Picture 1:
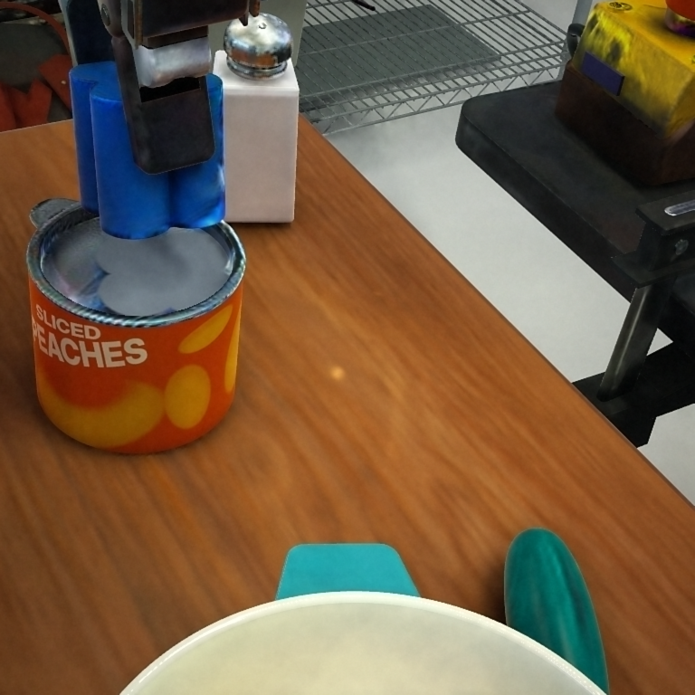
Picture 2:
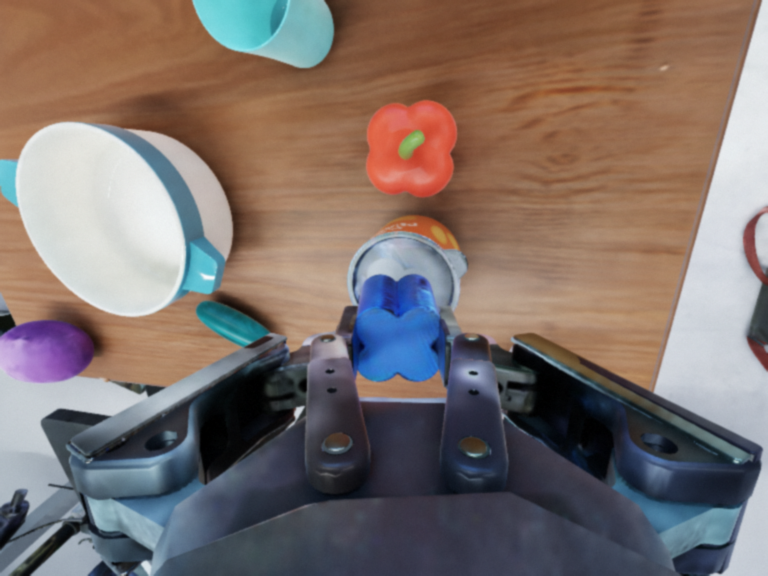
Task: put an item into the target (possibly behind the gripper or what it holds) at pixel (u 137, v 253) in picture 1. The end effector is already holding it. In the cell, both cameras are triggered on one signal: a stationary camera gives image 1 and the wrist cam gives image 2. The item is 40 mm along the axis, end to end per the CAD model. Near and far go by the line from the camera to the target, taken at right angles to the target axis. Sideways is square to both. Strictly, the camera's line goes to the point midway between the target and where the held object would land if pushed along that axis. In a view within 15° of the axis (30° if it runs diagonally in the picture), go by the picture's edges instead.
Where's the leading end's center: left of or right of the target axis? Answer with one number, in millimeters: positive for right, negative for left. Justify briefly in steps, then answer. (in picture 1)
Leading end at (153, 209), target at (137, 253)
Gap along the axis ≈ 14.9 mm
Pushed straight in, it lands at (152, 250)
Its miss has a component of 14.5 px right
Scale that way ≈ 3.38 px/mm
Offset = 14.5 / 3.38 = 4.3 mm
Final answer: 4.3
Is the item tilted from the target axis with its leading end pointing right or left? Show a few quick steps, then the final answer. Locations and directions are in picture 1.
Leading end at (153, 209)
10 mm back along its center line: (151, 177)
If it were straight, that would be at (153, 180)
The difference has a component of 2.2 px left
At about 3.52 px/mm, that's 2.2 / 3.52 = 0.6 mm
Its back end leans asin(0.6 / 10) = 3° that way, so its leading end points right
Final answer: Right
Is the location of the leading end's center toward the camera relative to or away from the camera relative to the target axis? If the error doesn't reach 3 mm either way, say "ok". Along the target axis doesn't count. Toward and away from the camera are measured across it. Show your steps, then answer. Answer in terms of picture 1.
Picture 1: leading end at (153, 209), target at (137, 253)
Picture 2: leading end at (396, 306), target at (401, 288)
Let g be the gap along the axis, d the offset away from picture 1's camera, and s the offset to the right in picture 1
s ≈ 4.3 mm
In picture 1 it looks 12.9 mm out along the axis: 0.8 g + 0.6 d = 12.9
In picture 2 it looks 1.8 mm across the axis (right is positive): 1.0 d + 0.03 s = 1.8
Solving: g = 14.9 mm, d = 1.7 mm
Final answer: ok
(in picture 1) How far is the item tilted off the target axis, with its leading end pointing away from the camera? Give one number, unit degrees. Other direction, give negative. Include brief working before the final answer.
If it were straight, the item would be seen about 55° from end-on
It's seen about 66° from end-on
Its back end leans 66 - 55 = 11° away from the camera, so its leading end points toward the camera
Final answer: -11
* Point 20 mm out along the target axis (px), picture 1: (138, 197)
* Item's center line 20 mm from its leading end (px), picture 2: (397, 324)
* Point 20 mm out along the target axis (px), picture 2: (394, 302)
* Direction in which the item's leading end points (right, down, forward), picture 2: [0.02, -0.38, 0.92]
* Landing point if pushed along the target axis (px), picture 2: (401, 295)
